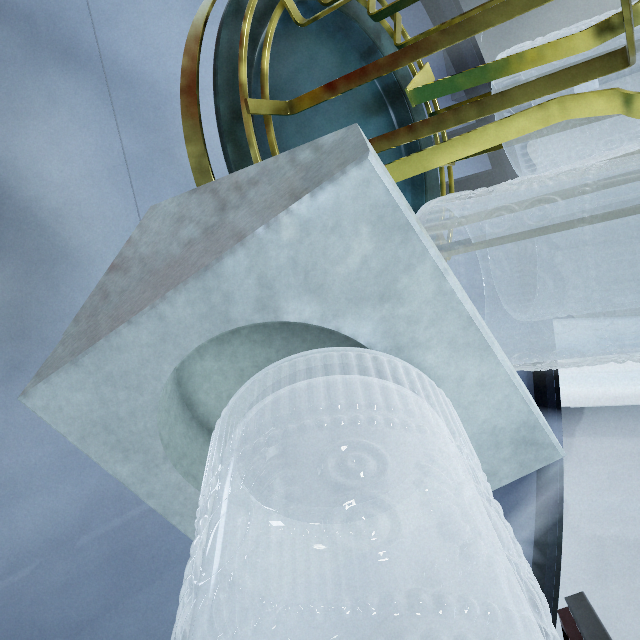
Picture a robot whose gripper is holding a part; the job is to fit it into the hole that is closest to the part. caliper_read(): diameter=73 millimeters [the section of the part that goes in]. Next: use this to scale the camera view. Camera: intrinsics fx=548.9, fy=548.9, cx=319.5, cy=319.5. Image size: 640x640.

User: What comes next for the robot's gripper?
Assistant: Shift the part 15 mm left and 3 mm toward the camera. Then slide it straight in.
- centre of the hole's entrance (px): [283, 429]
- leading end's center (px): [335, 439]
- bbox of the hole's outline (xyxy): [157, 321, 408, 516]
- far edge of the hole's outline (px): [287, 516]
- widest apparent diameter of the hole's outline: 251 px
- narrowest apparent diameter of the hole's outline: 194 px
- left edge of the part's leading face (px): [219, 444]
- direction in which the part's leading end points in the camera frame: [-0.06, -0.52, 0.85]
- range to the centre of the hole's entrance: 16.6 cm
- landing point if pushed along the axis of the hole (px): [334, 435]
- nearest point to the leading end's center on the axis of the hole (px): [283, 433]
